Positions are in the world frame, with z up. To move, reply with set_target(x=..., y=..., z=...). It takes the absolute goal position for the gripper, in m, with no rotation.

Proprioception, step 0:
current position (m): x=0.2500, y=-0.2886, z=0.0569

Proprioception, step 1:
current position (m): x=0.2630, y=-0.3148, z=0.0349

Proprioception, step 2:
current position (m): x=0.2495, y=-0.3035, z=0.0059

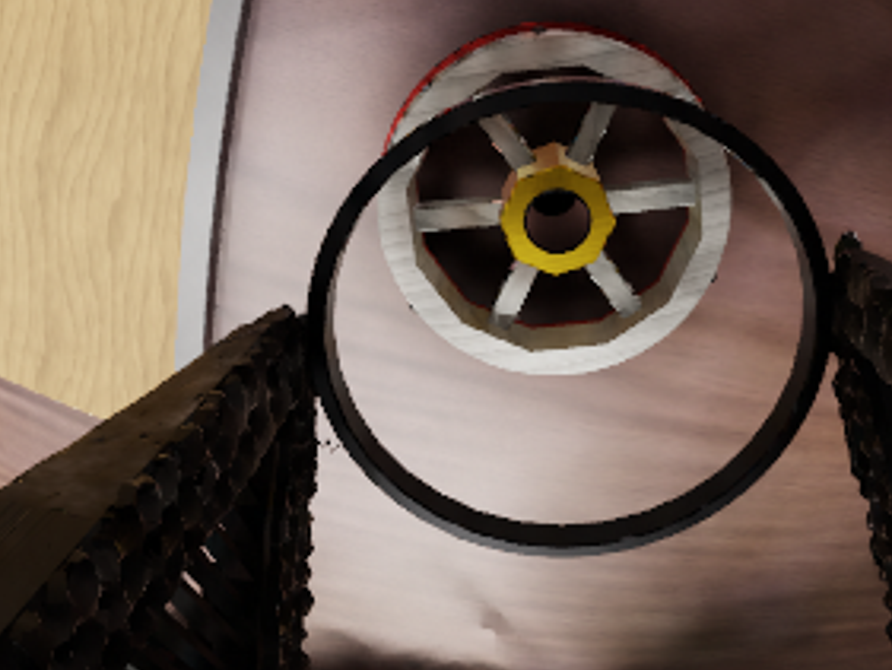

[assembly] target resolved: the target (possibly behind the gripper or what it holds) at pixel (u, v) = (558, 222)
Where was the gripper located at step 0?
x=0.2500, y=-0.2886, z=0.0569
